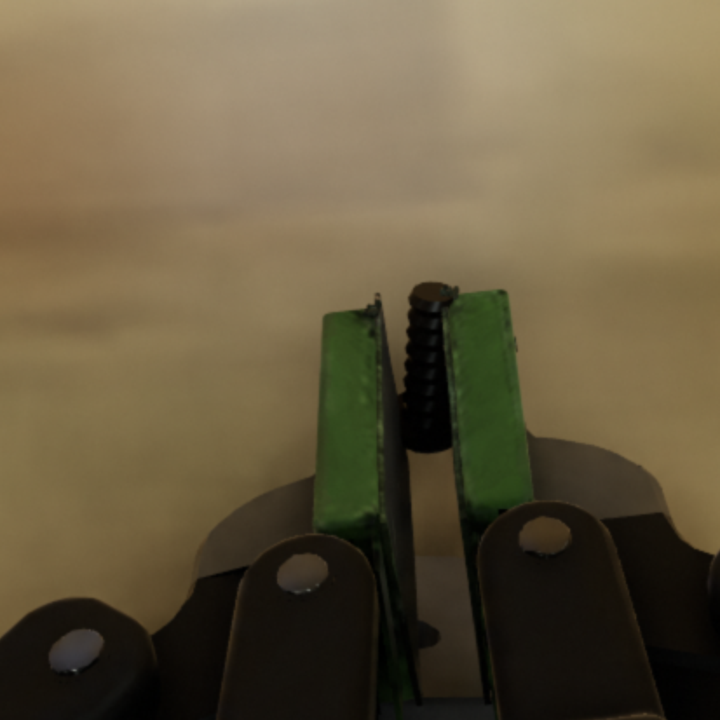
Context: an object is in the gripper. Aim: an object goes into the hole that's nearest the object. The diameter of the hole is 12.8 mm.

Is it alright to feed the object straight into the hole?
No. Swing the object's back end 2° right and 22° farther from the camera, pivoting on its leading end. Move the object 1.9 mm left. Then guide it straight in.
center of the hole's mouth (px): [387, 630]
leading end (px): [424, 440]
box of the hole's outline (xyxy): [334, 612, 440, 649]
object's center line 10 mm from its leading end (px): [429, 364]
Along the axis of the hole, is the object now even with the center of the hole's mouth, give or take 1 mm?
no
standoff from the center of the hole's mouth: 21.8 mm
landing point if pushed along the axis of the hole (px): [404, 632]
